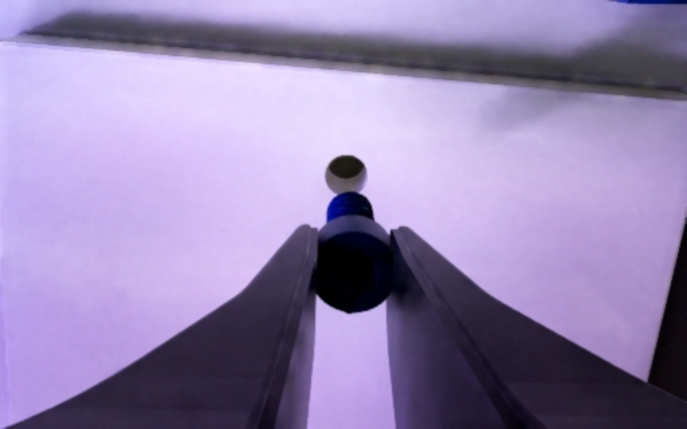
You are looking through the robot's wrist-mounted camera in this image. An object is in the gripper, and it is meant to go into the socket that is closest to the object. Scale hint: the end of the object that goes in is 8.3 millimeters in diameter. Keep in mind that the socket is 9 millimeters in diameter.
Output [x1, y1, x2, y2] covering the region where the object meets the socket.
[240, 70, 460, 290]
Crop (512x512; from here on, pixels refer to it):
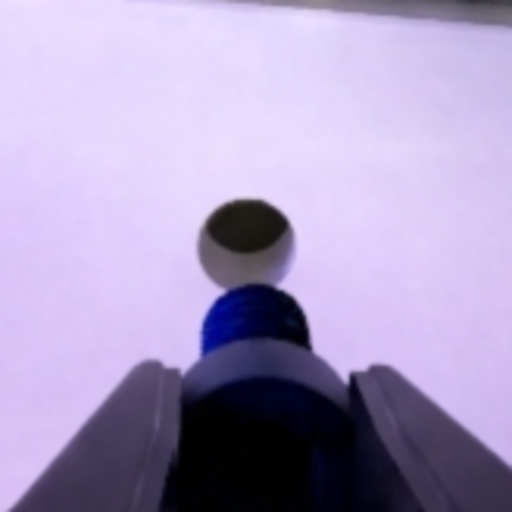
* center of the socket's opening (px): (247, 246)
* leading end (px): (255, 332)
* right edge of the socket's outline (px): (296, 244)
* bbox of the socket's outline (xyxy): [198, 200, 296, 293]
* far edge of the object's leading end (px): (258, 383)
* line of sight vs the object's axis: 18°
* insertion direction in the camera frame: [-0.01, -0.31, 0.95]
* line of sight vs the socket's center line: 15°
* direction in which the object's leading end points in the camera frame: [0.00, -0.32, 0.95]
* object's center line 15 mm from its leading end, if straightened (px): (259, 400)
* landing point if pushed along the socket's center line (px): (249, 229)
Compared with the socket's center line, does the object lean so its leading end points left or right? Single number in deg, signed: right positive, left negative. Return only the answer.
1
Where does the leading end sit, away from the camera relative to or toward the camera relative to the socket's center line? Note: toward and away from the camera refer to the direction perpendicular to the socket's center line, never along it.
toward
